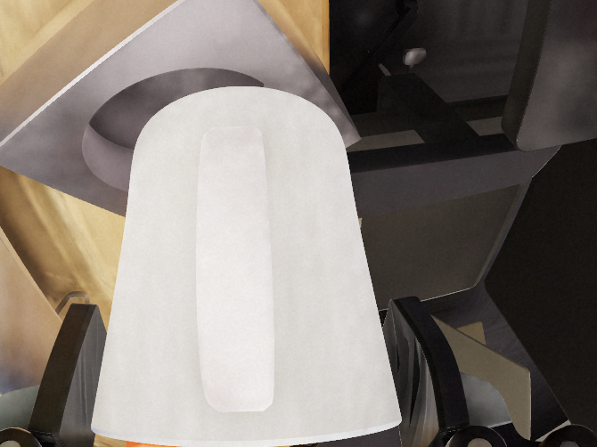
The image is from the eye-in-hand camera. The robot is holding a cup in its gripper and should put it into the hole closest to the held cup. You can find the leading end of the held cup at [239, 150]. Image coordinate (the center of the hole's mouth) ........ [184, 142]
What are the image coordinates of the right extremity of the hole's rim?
[283, 116]
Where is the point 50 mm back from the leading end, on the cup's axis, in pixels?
[243, 309]
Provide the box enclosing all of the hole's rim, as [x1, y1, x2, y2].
[82, 67, 282, 195]
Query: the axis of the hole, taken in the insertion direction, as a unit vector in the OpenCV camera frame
[-0.23, -0.79, 0.57]
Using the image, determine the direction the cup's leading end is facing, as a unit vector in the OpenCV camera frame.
[-0.01, -0.82, 0.58]
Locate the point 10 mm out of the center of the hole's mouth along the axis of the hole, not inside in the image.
[190, 167]
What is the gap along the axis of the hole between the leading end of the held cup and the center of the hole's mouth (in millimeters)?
9.3 mm
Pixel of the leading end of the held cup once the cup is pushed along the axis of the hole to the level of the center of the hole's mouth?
[232, 126]
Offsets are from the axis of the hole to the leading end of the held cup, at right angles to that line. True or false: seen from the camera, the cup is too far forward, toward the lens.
True
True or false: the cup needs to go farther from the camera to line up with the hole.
True
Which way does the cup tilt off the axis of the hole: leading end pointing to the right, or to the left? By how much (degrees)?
right, 13 deg
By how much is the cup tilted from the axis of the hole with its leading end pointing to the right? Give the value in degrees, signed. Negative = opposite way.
13
